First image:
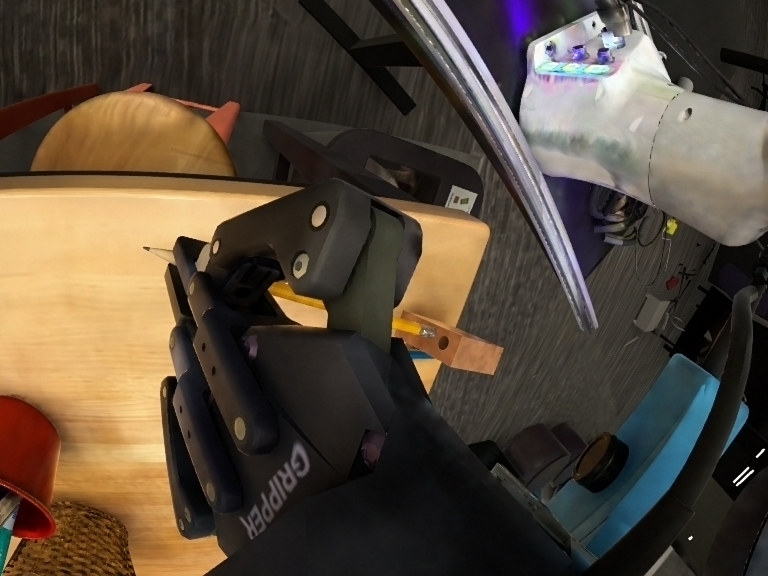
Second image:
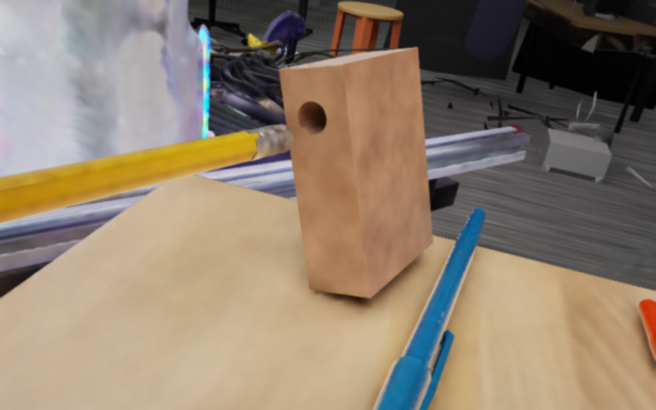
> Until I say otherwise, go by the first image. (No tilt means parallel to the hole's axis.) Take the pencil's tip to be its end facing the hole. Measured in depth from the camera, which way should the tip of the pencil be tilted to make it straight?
Toward the camera

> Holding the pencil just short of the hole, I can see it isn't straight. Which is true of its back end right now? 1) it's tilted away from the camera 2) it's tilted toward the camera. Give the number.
2

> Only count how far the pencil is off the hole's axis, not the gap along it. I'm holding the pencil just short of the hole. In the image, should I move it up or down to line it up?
down

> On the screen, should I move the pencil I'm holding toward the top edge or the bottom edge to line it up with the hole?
bottom

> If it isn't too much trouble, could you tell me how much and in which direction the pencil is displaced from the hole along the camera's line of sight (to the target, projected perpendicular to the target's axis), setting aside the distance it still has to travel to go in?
3.0 mm away from the camera

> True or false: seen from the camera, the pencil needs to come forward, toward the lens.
True
